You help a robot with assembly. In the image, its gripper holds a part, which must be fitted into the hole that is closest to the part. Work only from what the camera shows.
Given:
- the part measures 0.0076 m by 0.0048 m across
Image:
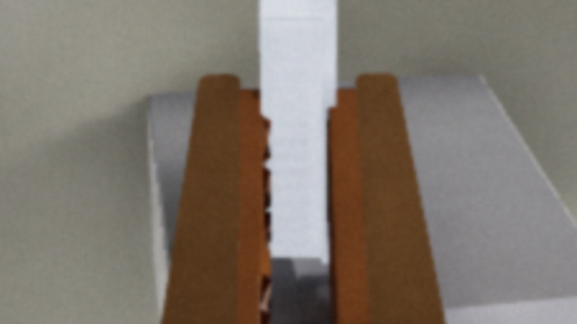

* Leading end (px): (299, 250)
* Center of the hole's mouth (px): (340, 268)
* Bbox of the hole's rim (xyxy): [291, 248, 390, 288]
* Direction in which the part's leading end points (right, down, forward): [-0.02, 0.88, 0.47]
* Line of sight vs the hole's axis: 59 deg
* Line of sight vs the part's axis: 53 deg
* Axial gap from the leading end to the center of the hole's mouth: 2.0 mm
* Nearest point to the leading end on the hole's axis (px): (340, 251)
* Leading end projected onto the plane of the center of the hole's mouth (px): (299, 267)

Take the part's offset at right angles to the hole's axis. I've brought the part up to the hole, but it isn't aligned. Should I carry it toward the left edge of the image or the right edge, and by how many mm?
The right edge, 4.5 mm

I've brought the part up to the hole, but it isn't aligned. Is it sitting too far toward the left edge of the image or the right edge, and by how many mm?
The left edge, 4.5 mm

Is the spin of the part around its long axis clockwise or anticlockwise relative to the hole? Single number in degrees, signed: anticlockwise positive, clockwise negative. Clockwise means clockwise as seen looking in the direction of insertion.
-9

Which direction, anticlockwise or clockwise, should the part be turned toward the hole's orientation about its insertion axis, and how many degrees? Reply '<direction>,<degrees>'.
anticlockwise,9

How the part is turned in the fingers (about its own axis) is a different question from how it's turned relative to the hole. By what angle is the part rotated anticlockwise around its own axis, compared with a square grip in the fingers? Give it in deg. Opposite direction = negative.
-1

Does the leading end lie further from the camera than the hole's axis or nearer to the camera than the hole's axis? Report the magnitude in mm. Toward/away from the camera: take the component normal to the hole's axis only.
Further, 0.3 mm

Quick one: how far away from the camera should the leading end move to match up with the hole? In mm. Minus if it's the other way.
-0.3

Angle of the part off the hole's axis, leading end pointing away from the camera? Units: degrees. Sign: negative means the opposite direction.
7

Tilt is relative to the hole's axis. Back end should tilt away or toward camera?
away
